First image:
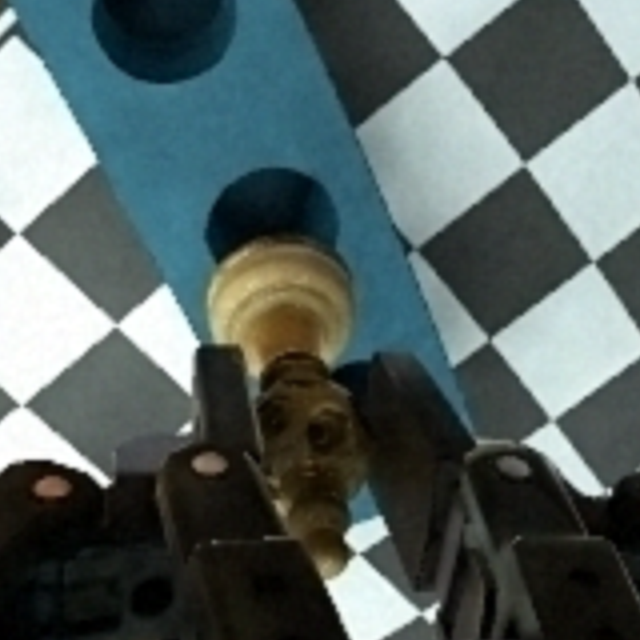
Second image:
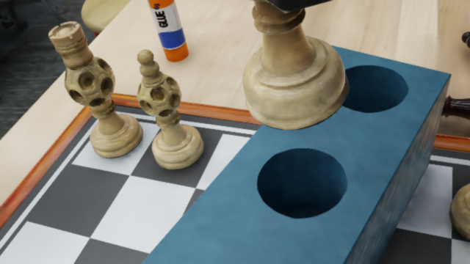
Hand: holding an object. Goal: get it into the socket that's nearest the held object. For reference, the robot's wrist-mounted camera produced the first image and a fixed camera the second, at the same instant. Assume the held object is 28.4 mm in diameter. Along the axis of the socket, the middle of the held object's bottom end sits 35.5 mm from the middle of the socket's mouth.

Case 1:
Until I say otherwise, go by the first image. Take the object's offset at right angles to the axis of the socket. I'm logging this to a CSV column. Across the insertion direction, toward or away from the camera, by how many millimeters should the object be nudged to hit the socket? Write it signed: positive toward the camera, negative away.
-2.5
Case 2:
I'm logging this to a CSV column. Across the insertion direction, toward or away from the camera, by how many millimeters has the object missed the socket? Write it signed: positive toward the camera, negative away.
2.5
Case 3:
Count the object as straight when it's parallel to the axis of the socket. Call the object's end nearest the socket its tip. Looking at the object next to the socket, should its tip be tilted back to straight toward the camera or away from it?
Its tip should be tilted back away from the camera.
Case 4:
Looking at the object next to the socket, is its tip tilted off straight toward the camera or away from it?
Its tip is tilted off toward the camera.
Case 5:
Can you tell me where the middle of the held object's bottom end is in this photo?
x=280, y=296
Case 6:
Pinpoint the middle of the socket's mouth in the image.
x=273, y=230
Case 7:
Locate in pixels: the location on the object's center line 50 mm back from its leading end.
x=315, y=482
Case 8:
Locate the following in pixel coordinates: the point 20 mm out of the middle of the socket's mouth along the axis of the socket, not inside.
x=283, y=270
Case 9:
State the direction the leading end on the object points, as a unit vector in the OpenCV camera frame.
[0.00, -0.63, 0.78]
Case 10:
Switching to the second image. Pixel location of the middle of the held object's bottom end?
x=296, y=93
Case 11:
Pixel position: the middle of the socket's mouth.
x=301, y=180
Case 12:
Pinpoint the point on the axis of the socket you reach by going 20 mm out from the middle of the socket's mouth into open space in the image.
x=298, y=139
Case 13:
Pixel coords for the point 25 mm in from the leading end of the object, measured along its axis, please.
x=280, y=18
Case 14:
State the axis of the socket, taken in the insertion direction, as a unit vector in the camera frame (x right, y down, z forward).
[0.15, 0.70, 0.70]
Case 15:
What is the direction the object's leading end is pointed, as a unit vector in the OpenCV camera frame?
[0.26, 0.64, 0.73]
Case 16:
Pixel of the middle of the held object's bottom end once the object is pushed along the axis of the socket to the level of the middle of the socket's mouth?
x=302, y=173
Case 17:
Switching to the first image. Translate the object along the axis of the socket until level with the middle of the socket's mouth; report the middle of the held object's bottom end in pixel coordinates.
x=262, y=222
